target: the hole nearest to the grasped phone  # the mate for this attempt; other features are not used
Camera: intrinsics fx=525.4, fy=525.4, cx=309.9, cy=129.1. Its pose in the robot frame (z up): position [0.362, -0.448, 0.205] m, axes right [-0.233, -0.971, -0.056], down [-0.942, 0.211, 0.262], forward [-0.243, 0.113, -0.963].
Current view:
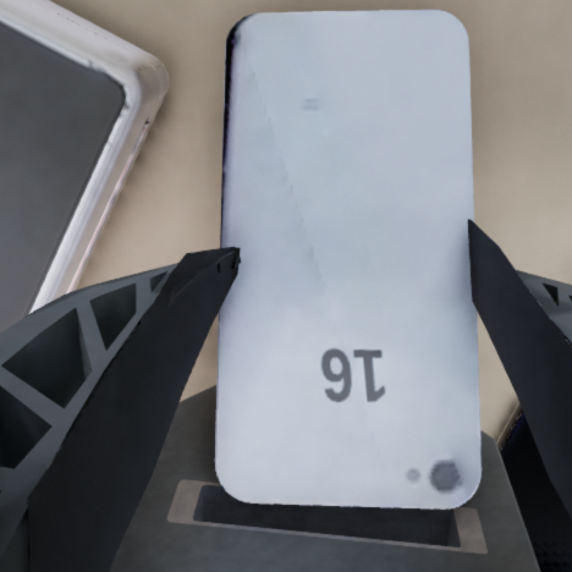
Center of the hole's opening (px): (325, 514)
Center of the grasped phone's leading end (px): (346, 497)
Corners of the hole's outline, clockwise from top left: (201, 484), (453, 509), (461, 547), (191, 520)
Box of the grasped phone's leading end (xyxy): [230, 484, 464, 512]
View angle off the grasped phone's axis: 62°
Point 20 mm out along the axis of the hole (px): (332, 444)
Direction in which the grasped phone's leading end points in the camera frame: [0.00, 0.99, -0.11]
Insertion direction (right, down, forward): [-0.06, 0.96, 0.27]
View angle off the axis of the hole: 39°
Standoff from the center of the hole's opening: 0.006 m
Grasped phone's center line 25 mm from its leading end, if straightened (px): (355, 406)
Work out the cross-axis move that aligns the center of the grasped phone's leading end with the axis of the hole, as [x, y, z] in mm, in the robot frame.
[1.2, 4.0, -0.1]
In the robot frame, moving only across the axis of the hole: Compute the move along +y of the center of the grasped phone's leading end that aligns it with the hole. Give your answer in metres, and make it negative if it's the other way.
+0.004
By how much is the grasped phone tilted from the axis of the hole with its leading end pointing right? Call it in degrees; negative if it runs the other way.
+6
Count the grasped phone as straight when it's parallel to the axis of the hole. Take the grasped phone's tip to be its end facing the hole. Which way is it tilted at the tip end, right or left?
right
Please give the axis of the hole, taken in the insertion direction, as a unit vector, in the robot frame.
[-0.96, 0.29, 0.00]
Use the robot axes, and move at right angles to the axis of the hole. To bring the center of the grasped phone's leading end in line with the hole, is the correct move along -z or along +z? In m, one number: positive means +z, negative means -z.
0.000
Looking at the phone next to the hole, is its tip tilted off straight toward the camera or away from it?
Its tip is tilted off toward the camera.
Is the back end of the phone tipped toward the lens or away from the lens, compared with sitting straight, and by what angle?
Away from the lens, 21°
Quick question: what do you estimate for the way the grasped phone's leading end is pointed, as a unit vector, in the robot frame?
[-0.91, 0.20, 0.37]
